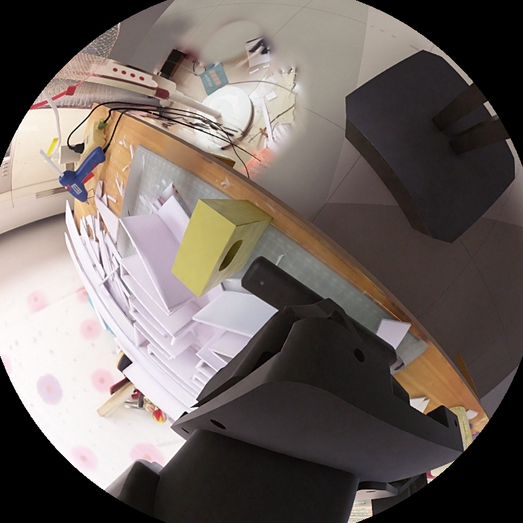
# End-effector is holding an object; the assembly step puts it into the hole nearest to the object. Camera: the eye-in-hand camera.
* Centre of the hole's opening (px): (230,255)
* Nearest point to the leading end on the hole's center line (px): (249,270)
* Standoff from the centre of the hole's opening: 16 mm
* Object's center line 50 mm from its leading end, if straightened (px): (310,316)
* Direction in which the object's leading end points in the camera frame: [-0.83, -0.56, 0.00]
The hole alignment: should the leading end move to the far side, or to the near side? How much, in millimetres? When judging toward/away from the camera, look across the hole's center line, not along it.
Unclear from this view: somewhere between 3 mm to the near side and 8 mm to the far side. A closer look or another angle would help.
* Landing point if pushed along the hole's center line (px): (229,254)
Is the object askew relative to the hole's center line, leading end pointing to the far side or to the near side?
Near side
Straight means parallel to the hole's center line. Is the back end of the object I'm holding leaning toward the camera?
No.
